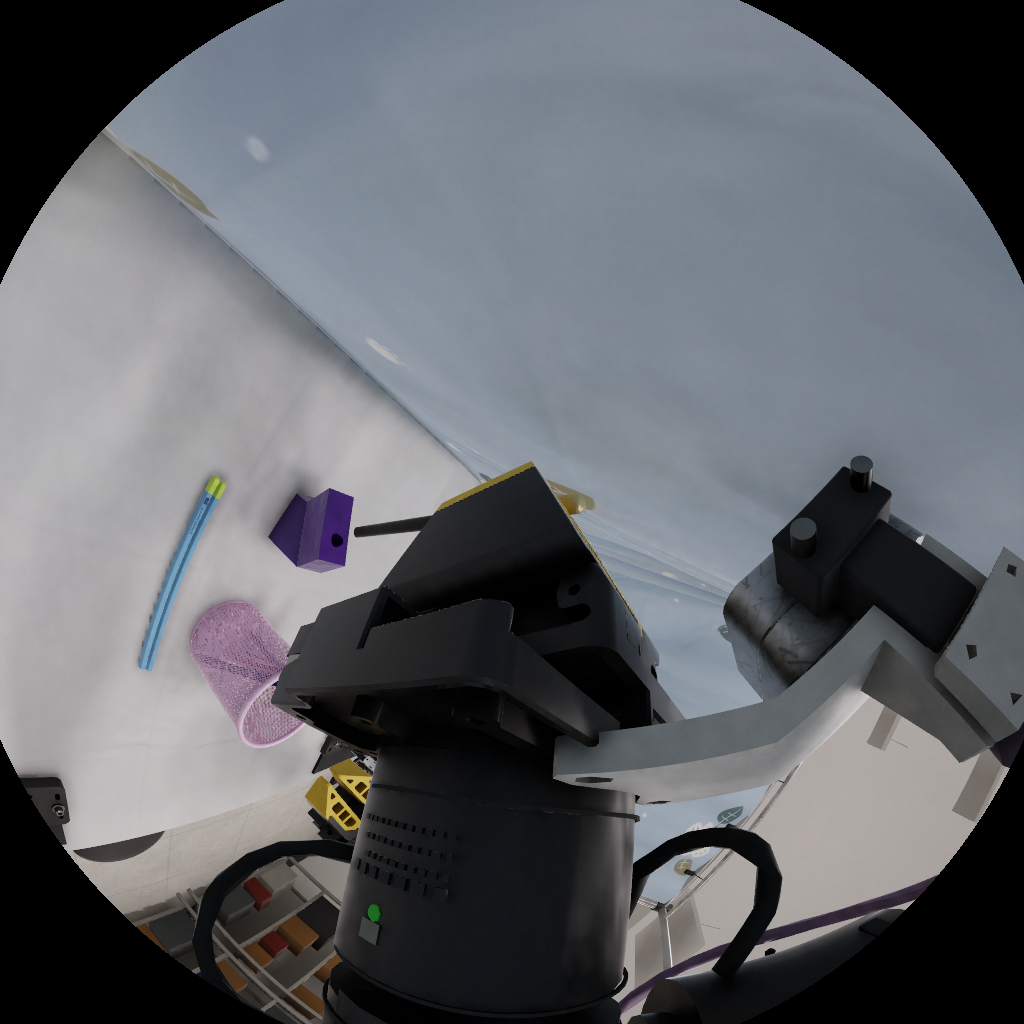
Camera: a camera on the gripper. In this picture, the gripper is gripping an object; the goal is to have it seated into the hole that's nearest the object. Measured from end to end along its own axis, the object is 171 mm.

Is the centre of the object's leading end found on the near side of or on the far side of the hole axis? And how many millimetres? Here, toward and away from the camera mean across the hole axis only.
far side, 4.3 mm
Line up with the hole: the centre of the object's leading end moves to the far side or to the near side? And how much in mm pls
near side, 4.3 mm
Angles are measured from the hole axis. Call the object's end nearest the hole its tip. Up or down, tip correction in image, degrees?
Down 6°
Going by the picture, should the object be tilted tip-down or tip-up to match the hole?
tip-down
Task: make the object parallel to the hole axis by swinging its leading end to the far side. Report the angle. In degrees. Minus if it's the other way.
-10
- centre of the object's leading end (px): [358, 532]
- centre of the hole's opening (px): [336, 540]
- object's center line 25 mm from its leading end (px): [375, 530]
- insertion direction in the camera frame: [-0.80, 0.24, 0.55]
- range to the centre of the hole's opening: 28.1 cm
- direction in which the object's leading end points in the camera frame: [-0.74, 0.10, 0.67]
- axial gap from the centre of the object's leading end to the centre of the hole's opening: 22.9 mm
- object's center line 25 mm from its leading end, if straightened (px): [379, 524]
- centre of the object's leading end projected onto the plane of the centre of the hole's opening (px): [341, 538]
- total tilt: 11 degrees
